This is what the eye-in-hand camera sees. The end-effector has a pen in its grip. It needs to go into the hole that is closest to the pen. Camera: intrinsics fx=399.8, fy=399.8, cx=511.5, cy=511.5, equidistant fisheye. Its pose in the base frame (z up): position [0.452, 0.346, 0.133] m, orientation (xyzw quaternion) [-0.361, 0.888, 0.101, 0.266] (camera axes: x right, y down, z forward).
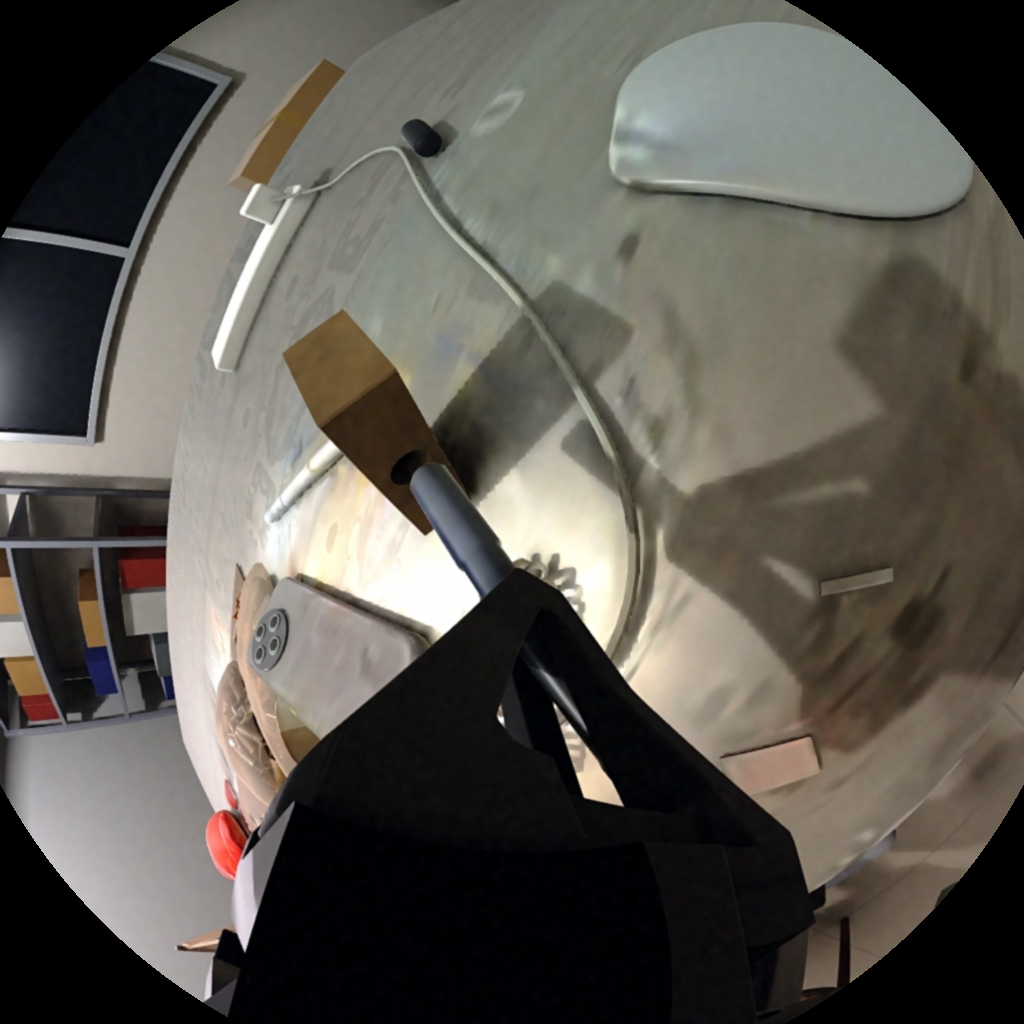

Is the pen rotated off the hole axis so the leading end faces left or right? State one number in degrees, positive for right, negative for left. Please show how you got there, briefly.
Leading end at [425, 474]
50 mm back along its center line: [511, 600]
If it were straight, that would be at [522, 599]
The difference has a component of 9.1 px left
At about 3.9 px/mm, that's 9.1 / 3.9 = 2.3 mm
Its tail end leans asin(2.3 / 50) = 3° that way, so its leading end points right
=> 3

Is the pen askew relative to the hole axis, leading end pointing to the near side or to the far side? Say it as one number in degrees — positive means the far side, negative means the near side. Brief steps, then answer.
If it were straight, the pen would be seen about 55° from end-on
It's seen about 48° from end-on
Its tail end leans 55 - 48 = 7° to the near side, so its leading end points to the far side
=> 7

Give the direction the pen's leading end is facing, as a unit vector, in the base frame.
[0.99, 0.02, -0.12]

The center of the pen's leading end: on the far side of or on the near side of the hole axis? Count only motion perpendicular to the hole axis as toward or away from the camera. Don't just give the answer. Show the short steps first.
Leading end at [425, 474], hole at [411, 467]
Gap along the axis ≈ 8.5 mm
Pushed straight in, it lands at [413, 458]
Its miss has a component of 6.3 px to the near side
Scale that way ≈ 1.86 px/mm
Offset = 6.3 / 1.86 = 3.4 mm
=> Near side

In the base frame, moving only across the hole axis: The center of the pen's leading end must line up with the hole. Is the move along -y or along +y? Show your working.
Move right ≈ -2.5 mm, along [0.00, -0.85, -0.53]
Move to the far side ≈ 3.4 mm, along [0.00, 0.53, -0.85]
y: -2.5 × -0.85 + 3.4 × 0.53 = 3.9 mm
=> +y

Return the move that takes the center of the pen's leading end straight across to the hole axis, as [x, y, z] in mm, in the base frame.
[0.0, 3.9, -1.6]

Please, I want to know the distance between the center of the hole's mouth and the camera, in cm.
13.4 cm

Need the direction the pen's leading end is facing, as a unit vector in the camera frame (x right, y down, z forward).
[-0.54, -0.67, 0.50]
